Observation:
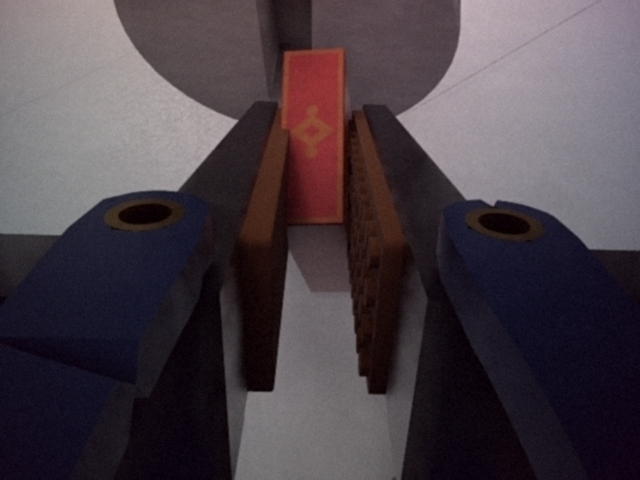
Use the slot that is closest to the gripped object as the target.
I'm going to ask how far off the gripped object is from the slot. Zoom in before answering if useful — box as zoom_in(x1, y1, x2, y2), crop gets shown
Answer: zoom_in(230, 0, 610, 380)
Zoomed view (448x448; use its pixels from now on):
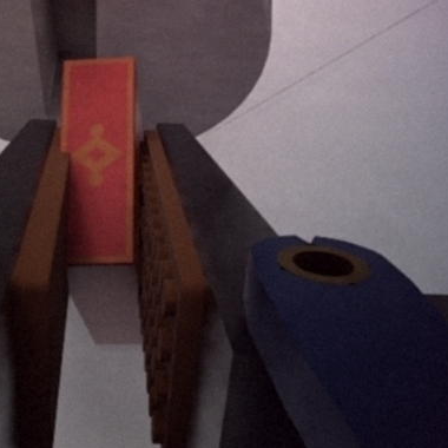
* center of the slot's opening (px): (66,49)
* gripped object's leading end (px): (113,140)
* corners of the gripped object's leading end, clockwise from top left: (63,59), (135,55), (148,196), (99,198)
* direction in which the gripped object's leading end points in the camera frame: [0.02, -0.94, 0.33]
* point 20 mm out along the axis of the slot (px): (51,137)
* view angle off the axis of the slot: 49 deg
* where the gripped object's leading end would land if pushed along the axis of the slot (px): (125,48)
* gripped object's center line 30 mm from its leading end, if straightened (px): (94,300)
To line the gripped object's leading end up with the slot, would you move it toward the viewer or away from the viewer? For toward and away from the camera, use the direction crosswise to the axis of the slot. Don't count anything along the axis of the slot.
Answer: away
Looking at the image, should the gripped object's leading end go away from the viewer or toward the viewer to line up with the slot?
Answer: away
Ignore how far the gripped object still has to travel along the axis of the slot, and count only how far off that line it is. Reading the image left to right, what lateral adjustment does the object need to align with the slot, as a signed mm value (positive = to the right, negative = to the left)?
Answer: -11 mm
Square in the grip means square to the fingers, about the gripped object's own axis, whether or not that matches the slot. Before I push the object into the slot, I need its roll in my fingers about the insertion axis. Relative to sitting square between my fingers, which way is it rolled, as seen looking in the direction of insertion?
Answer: Counterclockwise
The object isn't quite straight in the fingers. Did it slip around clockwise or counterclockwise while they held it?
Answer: It slipped around counterclockwise, 8 degrees.
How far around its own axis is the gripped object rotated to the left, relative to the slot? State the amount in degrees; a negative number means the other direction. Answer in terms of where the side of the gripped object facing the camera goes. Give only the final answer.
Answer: 7
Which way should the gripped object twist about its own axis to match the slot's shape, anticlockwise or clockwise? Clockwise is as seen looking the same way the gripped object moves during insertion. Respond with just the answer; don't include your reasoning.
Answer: clockwise
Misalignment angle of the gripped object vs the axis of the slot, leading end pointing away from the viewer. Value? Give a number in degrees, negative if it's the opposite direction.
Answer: -1
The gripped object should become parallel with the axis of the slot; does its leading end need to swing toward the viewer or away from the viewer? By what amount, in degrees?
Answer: away, 1 deg
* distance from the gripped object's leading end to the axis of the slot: 11 mm
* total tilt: 5 deg
